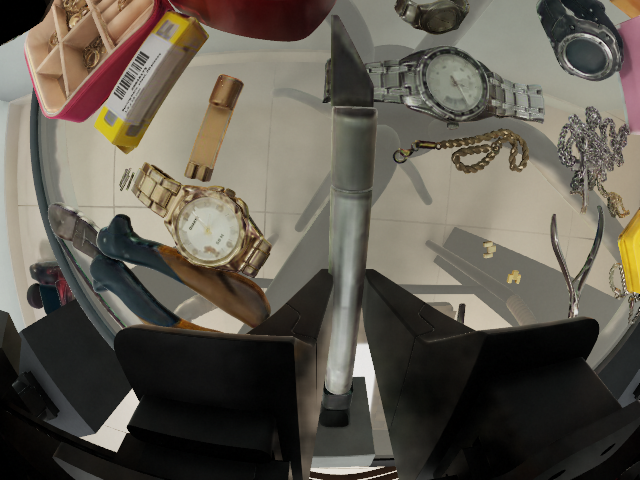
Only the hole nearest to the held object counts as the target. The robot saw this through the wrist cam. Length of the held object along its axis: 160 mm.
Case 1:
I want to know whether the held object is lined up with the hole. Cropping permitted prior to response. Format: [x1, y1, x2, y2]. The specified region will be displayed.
[270, 330, 410, 470]
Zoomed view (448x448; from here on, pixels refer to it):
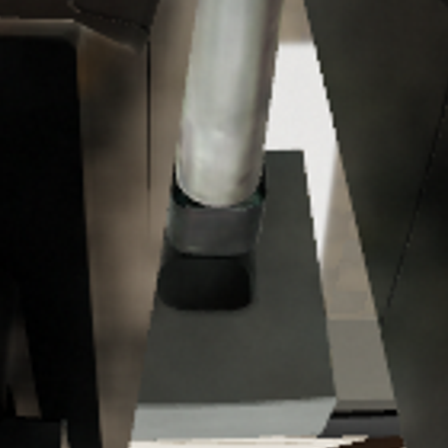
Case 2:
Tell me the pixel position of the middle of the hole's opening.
(206, 271)
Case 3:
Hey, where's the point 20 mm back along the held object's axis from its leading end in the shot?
(220, 151)
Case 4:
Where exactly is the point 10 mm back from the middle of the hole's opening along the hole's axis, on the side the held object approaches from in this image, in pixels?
(209, 244)
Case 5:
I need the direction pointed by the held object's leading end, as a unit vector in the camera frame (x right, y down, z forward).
[-0.01, 0.89, 0.46]
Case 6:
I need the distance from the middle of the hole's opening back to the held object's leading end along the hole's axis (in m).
0.0210
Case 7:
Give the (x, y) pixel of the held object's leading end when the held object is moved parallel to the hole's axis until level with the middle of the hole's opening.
(206, 281)
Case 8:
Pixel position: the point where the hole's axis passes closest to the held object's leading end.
(213, 211)
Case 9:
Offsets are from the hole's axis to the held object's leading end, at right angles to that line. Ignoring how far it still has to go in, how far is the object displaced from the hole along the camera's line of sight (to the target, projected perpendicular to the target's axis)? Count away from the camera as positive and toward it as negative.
-2.2 mm
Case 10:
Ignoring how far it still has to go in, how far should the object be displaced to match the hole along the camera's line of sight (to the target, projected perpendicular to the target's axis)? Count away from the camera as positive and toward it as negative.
+2.2 mm
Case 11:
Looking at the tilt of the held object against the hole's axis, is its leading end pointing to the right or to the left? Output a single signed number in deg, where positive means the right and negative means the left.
1
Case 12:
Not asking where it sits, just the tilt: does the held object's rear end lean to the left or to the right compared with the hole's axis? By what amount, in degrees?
1 deg left
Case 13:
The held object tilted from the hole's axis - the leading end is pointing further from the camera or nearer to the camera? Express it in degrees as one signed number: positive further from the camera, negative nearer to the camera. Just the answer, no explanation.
-1
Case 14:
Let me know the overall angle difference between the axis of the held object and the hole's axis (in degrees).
2
